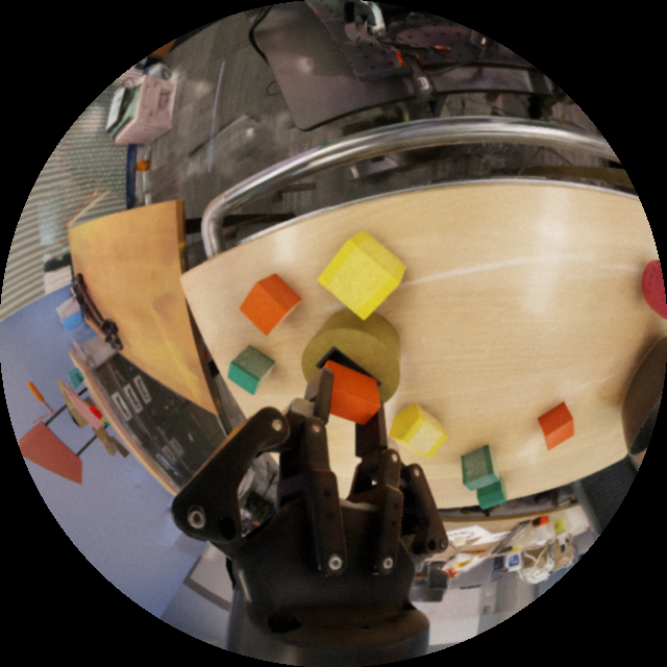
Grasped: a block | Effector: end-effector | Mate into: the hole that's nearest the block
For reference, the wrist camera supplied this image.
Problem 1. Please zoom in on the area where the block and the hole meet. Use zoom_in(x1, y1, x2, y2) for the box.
zoom_in(300, 320, 410, 430)
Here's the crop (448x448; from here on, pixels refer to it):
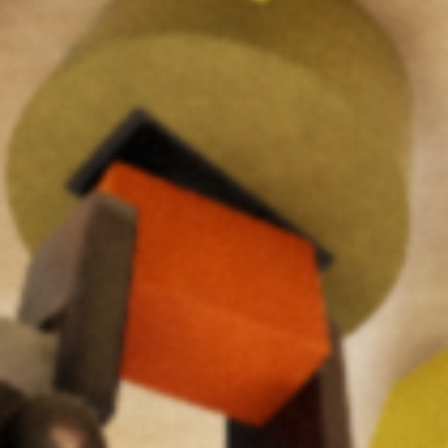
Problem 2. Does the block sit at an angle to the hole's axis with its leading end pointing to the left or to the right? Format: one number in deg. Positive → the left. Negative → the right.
13
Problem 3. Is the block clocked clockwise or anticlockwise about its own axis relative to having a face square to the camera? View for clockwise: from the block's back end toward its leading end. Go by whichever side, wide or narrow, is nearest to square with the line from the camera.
Clockwise
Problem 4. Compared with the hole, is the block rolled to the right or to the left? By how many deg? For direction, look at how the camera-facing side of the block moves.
Left, 9°
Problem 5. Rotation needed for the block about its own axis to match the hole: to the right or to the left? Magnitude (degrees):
Right, 9°
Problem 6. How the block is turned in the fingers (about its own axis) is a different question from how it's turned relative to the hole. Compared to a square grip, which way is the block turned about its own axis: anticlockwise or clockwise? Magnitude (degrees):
Anticlockwise, 9°
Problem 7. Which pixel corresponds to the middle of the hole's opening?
(198, 223)
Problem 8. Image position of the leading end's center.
(191, 237)
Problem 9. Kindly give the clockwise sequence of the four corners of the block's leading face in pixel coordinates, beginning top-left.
(114, 156), (314, 239), (257, 307), (67, 233)
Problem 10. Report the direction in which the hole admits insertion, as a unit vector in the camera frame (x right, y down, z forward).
[0.28, -0.44, 0.85]
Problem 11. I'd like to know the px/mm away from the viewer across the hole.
4.5
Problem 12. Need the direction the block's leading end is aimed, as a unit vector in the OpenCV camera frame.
[0.06, -0.50, 0.86]
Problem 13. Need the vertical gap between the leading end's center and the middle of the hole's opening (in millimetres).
4.7 mm
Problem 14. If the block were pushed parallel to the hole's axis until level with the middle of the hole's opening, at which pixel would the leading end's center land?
(197, 221)
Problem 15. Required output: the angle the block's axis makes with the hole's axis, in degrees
13°
